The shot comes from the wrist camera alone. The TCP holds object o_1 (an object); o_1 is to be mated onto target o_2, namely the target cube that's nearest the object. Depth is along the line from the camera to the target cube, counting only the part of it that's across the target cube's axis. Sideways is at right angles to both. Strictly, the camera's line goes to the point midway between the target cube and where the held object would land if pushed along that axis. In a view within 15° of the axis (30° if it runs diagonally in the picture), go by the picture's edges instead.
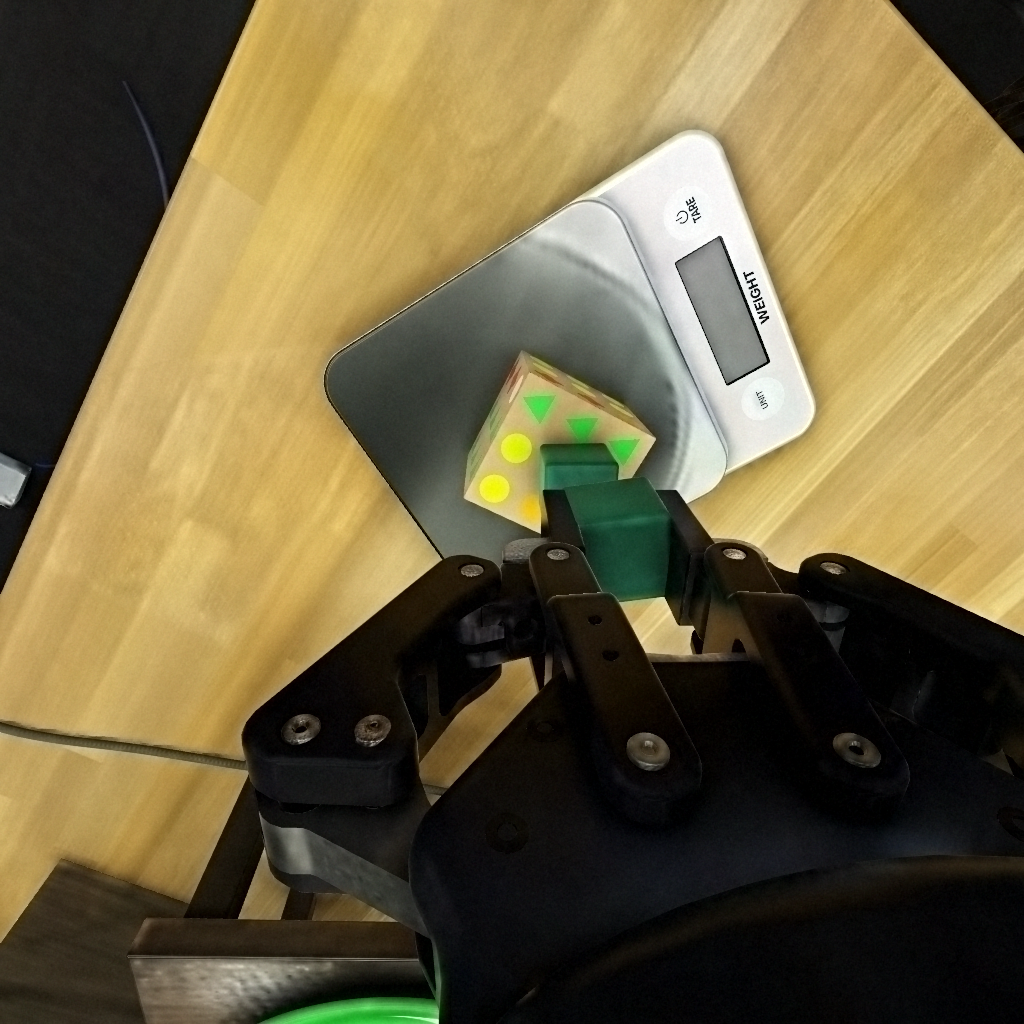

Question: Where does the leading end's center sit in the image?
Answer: (606, 519)
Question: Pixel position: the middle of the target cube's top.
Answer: (581, 498)
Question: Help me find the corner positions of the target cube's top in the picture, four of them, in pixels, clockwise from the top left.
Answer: (545, 464), (619, 463), (614, 531), (544, 532)
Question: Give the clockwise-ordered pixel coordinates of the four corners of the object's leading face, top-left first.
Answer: (558, 485), (647, 473), (650, 550), (567, 561)
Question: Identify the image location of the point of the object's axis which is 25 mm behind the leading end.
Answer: (622, 562)
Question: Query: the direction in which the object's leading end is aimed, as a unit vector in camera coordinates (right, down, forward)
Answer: [-0.02, -0.43, 0.90]
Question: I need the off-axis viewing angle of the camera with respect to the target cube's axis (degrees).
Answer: 24°
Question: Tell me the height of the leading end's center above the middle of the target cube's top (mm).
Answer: 30.8 mm
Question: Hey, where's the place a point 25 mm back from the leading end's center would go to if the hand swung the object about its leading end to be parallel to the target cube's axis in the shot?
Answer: (623, 559)
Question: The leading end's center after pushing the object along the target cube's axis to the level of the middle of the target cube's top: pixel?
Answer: (589, 482)
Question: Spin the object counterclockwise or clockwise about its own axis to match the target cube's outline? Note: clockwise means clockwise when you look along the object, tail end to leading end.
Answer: Clockwise
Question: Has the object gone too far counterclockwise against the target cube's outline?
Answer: Yes
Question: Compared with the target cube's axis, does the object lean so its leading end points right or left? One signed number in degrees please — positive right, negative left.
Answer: 1
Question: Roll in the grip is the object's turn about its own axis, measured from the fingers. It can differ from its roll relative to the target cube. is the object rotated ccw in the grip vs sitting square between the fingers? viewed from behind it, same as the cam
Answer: yes
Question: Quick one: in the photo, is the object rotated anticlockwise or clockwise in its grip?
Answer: It's rotated anticlockwise in its grip.
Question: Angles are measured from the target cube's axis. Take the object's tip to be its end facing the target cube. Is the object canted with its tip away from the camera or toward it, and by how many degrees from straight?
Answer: Tip toward the camera, 2°
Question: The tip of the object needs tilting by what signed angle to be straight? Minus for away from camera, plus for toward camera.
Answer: -2°
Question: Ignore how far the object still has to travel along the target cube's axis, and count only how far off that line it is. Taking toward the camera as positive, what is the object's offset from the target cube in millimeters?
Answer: 4.4 mm
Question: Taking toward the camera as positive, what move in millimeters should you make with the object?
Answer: -4.4 mm
